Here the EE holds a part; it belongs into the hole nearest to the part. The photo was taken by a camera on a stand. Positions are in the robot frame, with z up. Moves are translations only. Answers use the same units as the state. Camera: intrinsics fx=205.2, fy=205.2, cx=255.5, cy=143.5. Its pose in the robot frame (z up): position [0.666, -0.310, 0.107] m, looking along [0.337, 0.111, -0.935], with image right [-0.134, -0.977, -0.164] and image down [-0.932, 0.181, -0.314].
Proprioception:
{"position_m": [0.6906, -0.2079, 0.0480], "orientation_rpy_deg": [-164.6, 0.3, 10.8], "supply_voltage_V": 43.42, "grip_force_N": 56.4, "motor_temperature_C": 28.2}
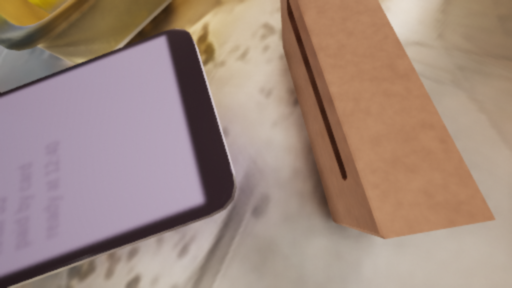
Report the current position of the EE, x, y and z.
[0.6906, -0.2079, 0.0480]
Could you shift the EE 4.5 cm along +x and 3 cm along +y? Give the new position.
[0.7356, -0.1779, 0.0480]
